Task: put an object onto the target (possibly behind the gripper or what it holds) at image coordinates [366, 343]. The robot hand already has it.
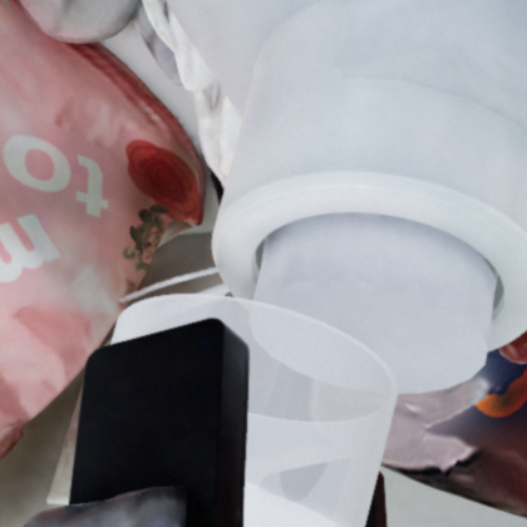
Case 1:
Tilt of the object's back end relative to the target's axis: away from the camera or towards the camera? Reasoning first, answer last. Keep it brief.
Leading end at [256, 366]
10 mm back along its center line: [241, 423]
If it were straight, that would be at [244, 423]
The difference has a component of 0.6 px away from the camera
At about 2.24 px/mm, that's 0.6 / 2.24 = 0.3 mm
Its back end leans asin(0.3 / 10) = 2° that way, so its leading end points towards the camera
Final answer: Away
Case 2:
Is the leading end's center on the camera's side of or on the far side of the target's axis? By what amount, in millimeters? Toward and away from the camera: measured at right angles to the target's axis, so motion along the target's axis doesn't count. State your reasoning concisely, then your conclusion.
Leading end at [256, 366], target at [366, 343]
Gap along the axis ≈ 9.2 mm
Pushed straight on, it lands at [267, 316]
Its miss has a component of 8.5 px towards the camera
Scale that way ≈ 2.74 px/mm
Offset = 8.5 / 2.74 = 3.1 mm
Final answer: Camera's side, 3.1 mm
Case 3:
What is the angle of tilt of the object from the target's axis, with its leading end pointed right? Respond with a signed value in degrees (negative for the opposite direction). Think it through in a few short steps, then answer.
Leading end at [256, 366]
10 mm back along its center line: [241, 423]
If it were straight, that would be at [244, 423]
The difference has a component of 2.4 px left
At about 6.37 px/mm, that's 2.4 / 6.37 = 0.4 mm
Its back end leans asin(0.4 / 10) = 2° that way, so its leading end points right
Final answer: 2
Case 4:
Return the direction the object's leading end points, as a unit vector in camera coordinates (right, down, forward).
[0.22, -0.91, 0.35]
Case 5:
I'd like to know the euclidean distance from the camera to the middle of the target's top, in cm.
15.1 cm
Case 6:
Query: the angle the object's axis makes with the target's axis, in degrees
3°
